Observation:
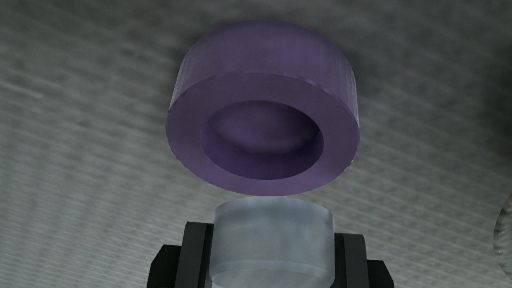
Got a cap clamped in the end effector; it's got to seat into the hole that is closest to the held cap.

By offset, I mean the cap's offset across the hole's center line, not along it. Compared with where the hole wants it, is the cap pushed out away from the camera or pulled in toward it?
Pushed out
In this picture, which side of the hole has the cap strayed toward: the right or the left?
It has strayed toward the right.
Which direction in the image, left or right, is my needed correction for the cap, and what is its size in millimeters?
Left, 4.8 mm
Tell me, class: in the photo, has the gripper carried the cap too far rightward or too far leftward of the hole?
It has carried it too far rightward.
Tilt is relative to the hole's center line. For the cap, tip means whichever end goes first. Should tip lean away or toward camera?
away
